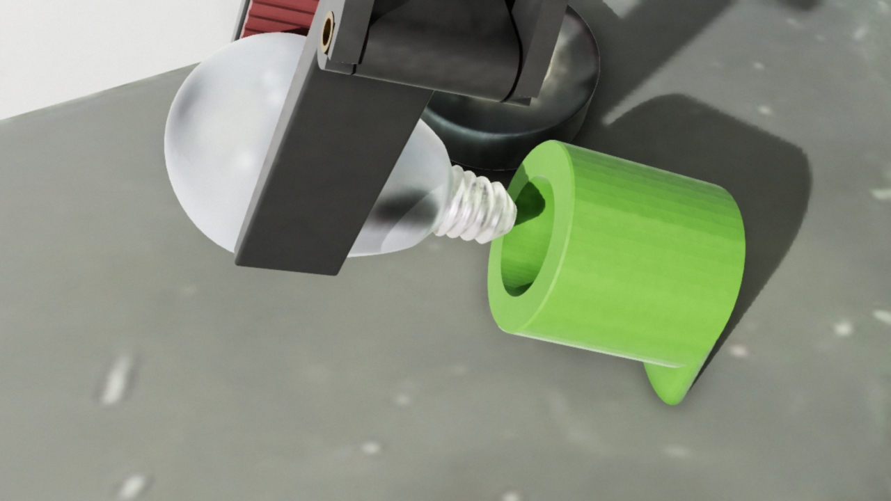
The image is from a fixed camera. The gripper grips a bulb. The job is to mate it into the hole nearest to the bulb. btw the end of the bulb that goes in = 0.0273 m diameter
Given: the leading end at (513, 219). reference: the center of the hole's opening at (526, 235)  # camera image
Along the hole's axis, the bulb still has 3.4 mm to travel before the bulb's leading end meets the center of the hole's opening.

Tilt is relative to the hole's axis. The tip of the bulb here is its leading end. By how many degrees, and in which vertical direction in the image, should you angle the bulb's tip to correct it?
3° up
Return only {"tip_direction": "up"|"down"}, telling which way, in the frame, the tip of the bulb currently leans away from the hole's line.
{"tip_direction": "down"}
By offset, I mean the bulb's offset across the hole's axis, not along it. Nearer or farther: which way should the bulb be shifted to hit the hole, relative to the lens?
Nearer
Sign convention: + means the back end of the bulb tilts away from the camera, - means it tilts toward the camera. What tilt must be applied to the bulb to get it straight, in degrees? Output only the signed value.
+3
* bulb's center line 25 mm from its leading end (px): (423, 192)
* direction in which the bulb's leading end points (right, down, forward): [0.90, 0.26, 0.34]
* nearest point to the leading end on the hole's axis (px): (514, 232)
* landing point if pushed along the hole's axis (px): (525, 222)
